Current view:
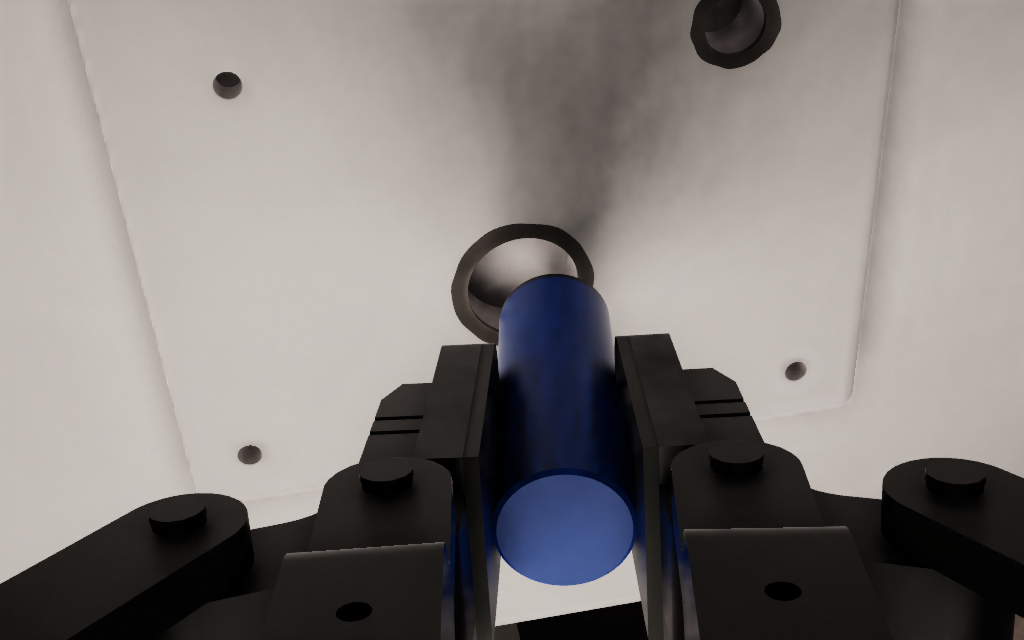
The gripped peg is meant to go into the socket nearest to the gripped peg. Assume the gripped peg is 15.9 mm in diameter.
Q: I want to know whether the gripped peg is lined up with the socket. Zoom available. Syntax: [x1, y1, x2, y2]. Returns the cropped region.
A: [410, 140, 910, 640]
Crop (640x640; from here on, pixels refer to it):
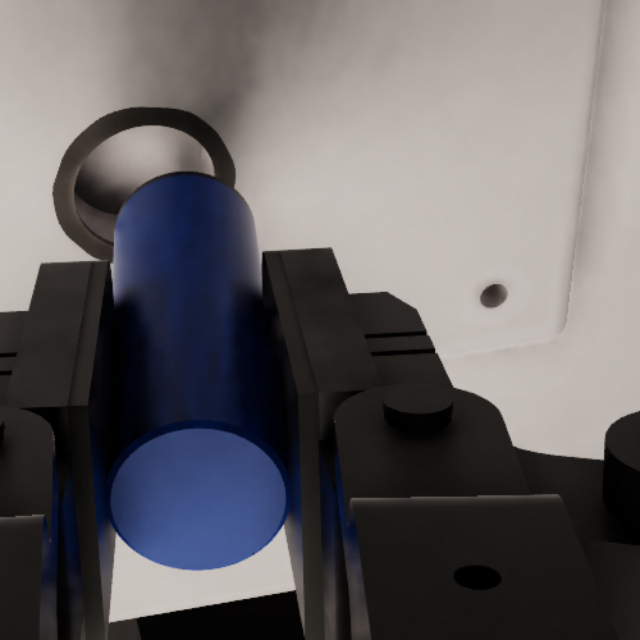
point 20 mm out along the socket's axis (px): (179,283)

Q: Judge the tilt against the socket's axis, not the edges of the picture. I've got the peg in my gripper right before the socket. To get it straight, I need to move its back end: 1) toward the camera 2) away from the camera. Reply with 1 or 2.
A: 2

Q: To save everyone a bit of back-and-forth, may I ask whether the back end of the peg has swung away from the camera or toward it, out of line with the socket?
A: Toward
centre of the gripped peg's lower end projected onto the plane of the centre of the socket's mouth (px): (166,184)
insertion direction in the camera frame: [-0.17, -0.53, 0.83]
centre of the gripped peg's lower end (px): (184,232)
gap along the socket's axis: 1.07 cm
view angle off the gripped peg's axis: 28 degrees
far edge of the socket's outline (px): (166,244)

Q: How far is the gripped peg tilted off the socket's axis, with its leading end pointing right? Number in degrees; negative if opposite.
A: +8

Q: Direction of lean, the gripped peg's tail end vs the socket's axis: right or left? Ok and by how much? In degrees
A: 8 degrees left
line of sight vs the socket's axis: 33 degrees
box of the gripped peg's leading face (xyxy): [114, 169, 255, 293]
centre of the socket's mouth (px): (145,189)
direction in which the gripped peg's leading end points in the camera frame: [0.01, -0.46, 0.89]
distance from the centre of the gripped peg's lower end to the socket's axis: 0.26 cm
